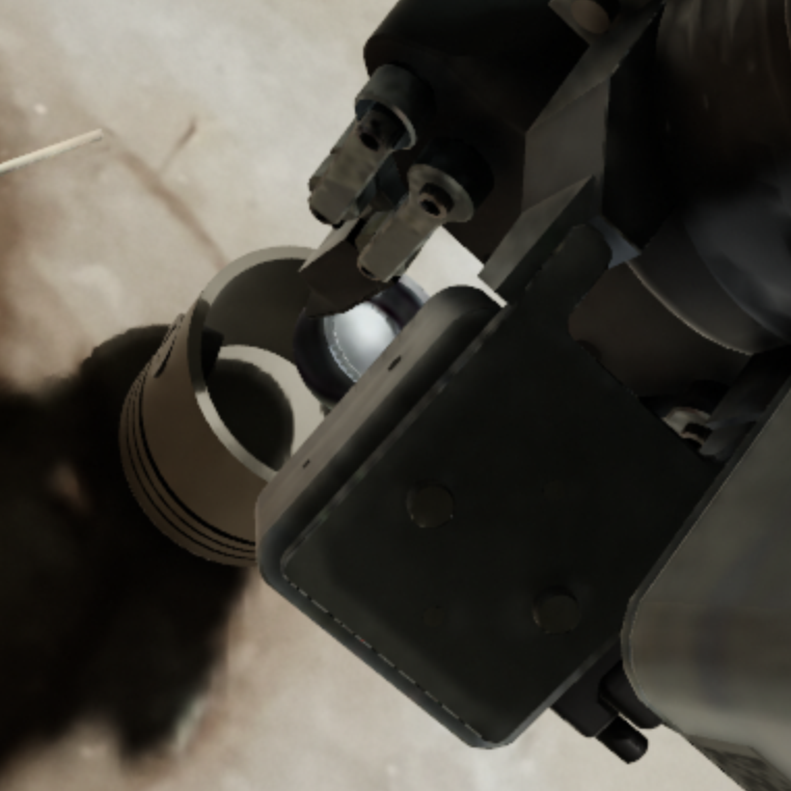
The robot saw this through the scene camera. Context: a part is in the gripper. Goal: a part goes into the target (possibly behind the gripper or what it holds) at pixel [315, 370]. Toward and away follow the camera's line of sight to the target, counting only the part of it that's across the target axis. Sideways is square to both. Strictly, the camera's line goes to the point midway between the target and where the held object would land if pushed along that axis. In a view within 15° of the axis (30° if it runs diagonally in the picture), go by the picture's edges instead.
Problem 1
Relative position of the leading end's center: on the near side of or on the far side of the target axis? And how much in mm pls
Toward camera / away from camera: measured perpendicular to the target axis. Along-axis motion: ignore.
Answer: far side, 6.0 mm
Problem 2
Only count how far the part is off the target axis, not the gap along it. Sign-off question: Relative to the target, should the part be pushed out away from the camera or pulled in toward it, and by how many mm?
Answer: In toward the camera, 6.0 mm
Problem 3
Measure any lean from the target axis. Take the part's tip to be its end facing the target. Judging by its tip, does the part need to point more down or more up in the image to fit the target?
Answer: down
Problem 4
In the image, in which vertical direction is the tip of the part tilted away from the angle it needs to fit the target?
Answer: Up
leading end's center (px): (350, 355)
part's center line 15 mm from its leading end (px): (384, 330)
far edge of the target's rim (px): (386, 301)
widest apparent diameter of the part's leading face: 134 px
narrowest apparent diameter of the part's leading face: 110 px
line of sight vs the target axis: 36 deg
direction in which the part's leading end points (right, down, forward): [-0.38, 0.16, 0.91]
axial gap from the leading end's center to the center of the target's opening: 5.2 mm
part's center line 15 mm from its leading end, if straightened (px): (381, 325)
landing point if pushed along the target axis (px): (340, 365)
